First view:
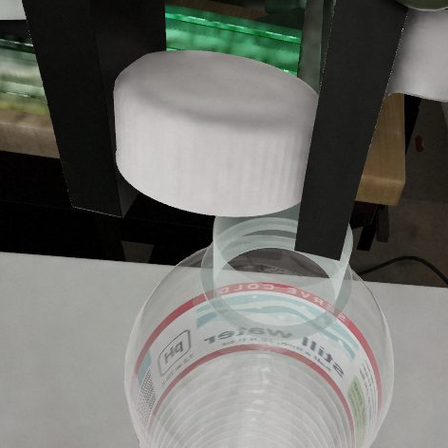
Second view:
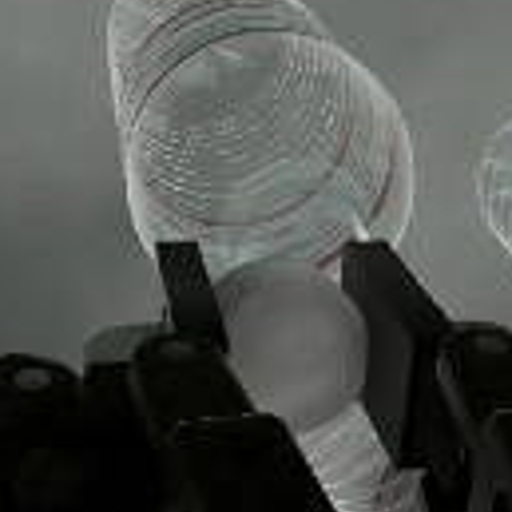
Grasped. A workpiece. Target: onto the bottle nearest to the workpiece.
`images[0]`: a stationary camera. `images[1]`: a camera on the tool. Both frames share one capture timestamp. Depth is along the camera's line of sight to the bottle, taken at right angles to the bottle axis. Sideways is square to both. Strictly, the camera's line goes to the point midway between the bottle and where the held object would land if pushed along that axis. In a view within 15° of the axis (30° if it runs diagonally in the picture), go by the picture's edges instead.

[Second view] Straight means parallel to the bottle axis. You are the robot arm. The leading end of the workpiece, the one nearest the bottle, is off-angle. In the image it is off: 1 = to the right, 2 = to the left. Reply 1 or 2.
2

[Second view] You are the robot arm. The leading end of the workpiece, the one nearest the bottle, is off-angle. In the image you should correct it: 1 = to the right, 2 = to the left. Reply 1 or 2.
1

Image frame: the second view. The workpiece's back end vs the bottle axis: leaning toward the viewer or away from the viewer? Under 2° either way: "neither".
Toward

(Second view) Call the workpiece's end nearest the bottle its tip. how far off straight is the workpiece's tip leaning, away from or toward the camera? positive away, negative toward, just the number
+11°
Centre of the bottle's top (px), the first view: (279, 271)
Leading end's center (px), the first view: (221, 161)
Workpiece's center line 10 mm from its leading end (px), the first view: (226, 94)
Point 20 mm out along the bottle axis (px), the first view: (291, 194)
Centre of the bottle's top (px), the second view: (303, 253)
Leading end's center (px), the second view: (273, 337)
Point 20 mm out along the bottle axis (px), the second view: (328, 304)
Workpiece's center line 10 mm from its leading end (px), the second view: (286, 358)
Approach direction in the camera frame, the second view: [-0.08, -0.44, 0.89]
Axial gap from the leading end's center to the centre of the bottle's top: 26 mm
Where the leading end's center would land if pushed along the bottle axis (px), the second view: (247, 267)
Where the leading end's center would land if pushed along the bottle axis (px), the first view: (219, 271)
